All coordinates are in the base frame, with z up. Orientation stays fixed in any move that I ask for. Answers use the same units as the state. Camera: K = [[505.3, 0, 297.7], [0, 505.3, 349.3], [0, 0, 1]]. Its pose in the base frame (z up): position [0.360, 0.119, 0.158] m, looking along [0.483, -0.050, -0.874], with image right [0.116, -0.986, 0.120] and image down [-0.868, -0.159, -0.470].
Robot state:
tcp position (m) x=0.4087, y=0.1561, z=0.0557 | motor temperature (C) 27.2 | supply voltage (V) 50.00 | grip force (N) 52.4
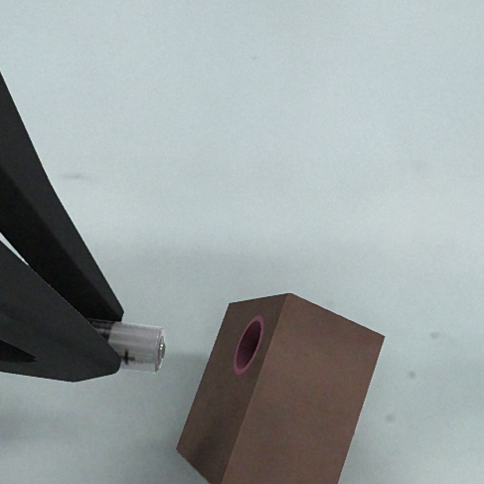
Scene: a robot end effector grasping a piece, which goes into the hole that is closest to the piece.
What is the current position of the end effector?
x=0.4087, y=0.1561, z=0.0557
